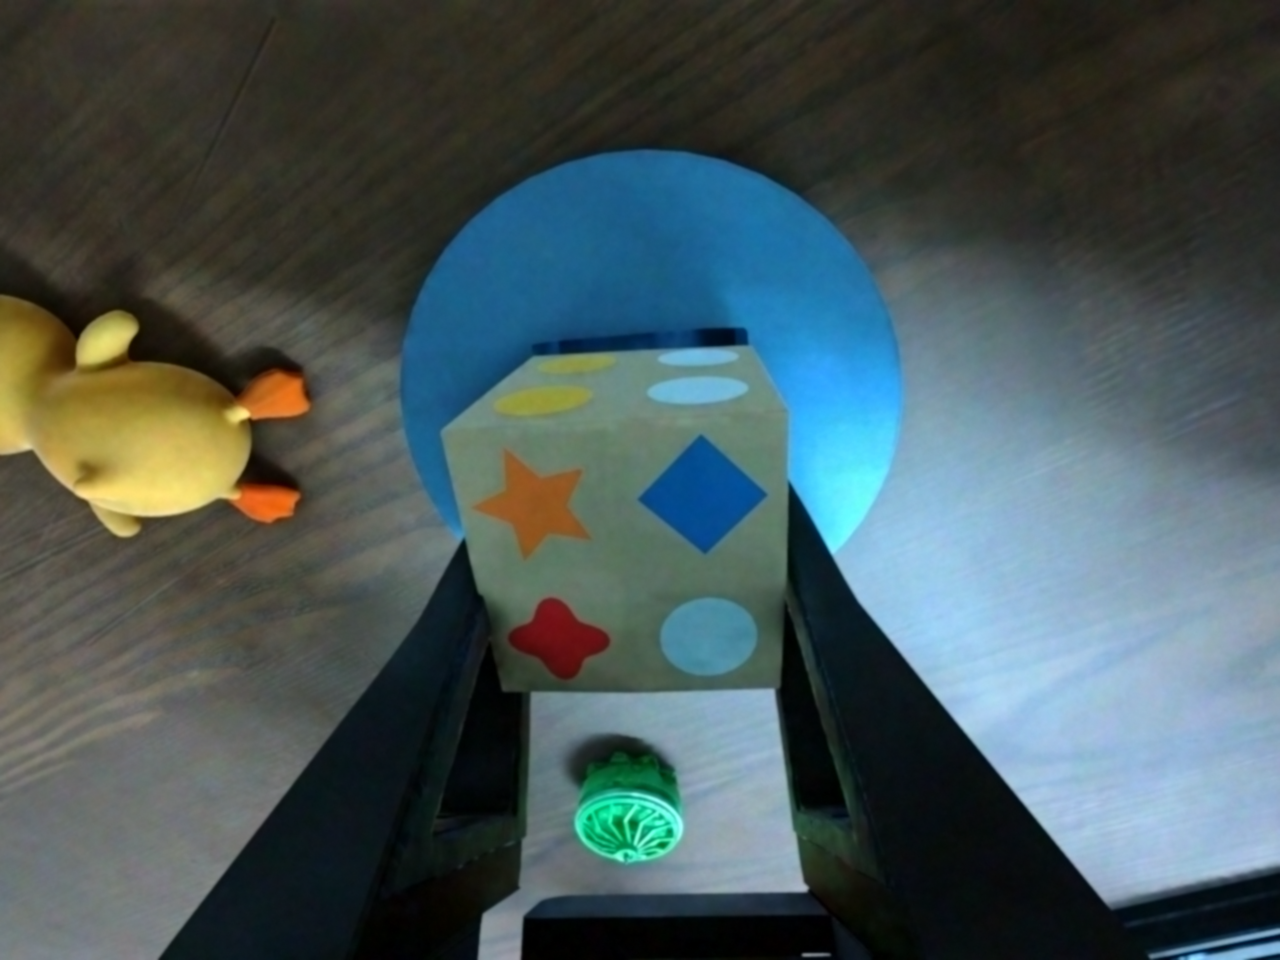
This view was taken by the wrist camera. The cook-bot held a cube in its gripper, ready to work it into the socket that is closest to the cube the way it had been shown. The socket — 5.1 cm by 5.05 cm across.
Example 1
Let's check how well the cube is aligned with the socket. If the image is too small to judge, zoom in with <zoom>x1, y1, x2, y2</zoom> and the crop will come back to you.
<zoom>500, 240, 900, 640</zoom>
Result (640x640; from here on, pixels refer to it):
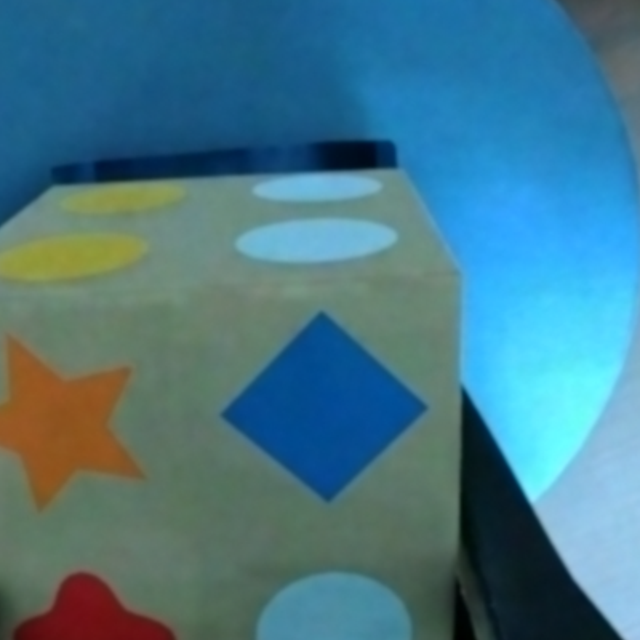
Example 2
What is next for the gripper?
Swing the cube's rear end 2 degrees away from the camera, pivoting on its leading end. Move the cube 0.9 mm toward the camera. Then push it straight in.
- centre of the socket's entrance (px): (233, 315)
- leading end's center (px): (233, 341)
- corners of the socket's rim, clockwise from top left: (46, 160), (400, 136), (396, 448), (96, 460)
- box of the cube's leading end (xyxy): [50, 166, 403, 486]
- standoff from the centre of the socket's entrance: 7.7 mm
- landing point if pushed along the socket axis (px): (235, 320)
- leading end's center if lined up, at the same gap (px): (231, 335)
